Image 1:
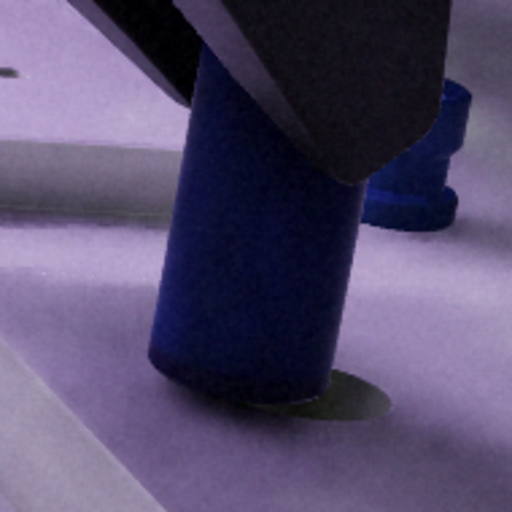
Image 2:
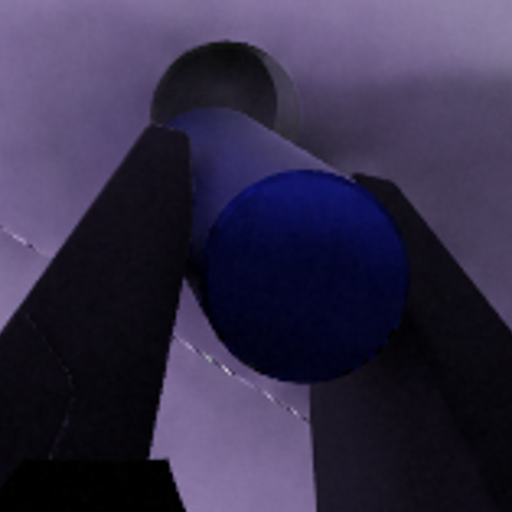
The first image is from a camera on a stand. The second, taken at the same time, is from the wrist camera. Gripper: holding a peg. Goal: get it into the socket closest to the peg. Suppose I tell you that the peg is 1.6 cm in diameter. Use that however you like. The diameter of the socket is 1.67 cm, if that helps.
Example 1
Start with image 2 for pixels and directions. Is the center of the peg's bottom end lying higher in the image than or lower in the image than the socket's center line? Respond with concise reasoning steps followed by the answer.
Leading end at (210, 177), socket at (226, 116)
Gap along the axis ≈ 1.6 mm
Pushed straight in, it lands at (209, 175)
Its miss has a component of 59.5 px toward the bottom of the picture
Scale that way ≈ 8.85 px/mm
Offset = 59.5 / 8.85 = 6.7 mm
Answer: lower
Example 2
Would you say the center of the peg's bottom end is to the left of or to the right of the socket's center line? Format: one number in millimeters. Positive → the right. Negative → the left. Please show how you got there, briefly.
Leading end at (210, 177), socket at (226, 116)
Gap along the axis ≈ 1.6 mm
Pushed straight in, it lands at (209, 175)
Its miss has a component of 17.3 px to the left
Scale that way ≈ 8.8 px/mm
Offset = 17.3 / 8.8 = 2.0 mm
Answer: -2.0
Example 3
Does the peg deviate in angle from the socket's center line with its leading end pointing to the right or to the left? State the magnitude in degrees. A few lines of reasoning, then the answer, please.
Leading end at (210, 177)
30 mm back along its center line: (260, 229)
If it were straight, that would be at (256, 228)
The difference has a component of 3.3 px to the right
At about 11.15 px/mm, that's 3.3 / 11.15 = 0.3 mm
Its rear end leans asin(0.3 / 30) = 1° that way, so its leading end points to the left
Answer: 1° left
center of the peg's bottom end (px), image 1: (237, 374)
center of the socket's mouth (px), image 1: (297, 387)
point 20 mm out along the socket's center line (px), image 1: (336, 171)
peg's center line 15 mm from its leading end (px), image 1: (267, 211)
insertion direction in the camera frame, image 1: [-0.13, 0.95, 0.30]
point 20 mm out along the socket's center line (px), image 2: (256, 137)
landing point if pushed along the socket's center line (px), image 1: (234, 391)
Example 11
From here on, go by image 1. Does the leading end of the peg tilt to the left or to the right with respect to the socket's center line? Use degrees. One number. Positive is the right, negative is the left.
0
